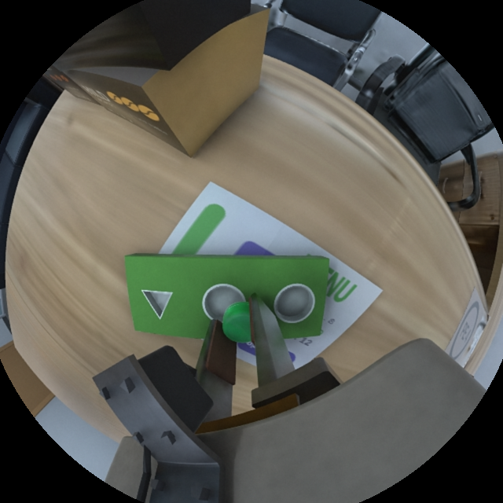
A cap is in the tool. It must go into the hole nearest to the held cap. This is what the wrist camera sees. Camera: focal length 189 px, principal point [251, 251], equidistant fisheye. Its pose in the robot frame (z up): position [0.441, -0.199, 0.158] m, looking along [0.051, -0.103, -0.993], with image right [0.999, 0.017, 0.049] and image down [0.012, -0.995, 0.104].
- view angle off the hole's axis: 23°
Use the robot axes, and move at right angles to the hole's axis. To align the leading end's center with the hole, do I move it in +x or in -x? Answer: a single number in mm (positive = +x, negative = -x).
-14.5
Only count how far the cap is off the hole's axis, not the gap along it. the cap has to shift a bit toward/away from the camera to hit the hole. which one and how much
toward, 7.2 mm
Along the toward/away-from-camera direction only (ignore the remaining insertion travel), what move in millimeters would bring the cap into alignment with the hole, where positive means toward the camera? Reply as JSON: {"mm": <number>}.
{"mm": 7.2}
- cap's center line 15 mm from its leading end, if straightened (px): [242, 326]
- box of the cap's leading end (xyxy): [223, 301, 261, 331]
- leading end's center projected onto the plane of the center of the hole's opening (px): [242, 315]
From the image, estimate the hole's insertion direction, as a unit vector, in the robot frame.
[0.00, 0.00, -1.00]
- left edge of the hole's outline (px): [204, 302]
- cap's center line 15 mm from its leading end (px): [243, 329]
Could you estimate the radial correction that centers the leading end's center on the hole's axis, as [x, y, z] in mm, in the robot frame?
[-14.5, 8.7, 0.0]
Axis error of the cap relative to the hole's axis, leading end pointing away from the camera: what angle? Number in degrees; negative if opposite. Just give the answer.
-10
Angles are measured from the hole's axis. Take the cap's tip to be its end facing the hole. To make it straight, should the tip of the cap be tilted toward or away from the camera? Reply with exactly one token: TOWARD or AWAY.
AWAY
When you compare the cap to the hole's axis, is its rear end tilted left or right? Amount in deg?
right, 2°
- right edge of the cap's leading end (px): [261, 318]
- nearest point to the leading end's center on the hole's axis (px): [223, 306]
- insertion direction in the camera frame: [-0.05, -0.10, 0.99]
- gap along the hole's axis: 3.4 mm
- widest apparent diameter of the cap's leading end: 37 px
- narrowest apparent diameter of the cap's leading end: 29 px
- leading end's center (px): [242, 317]
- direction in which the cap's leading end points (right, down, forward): [-0.06, -0.28, 0.96]
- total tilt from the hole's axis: 11°
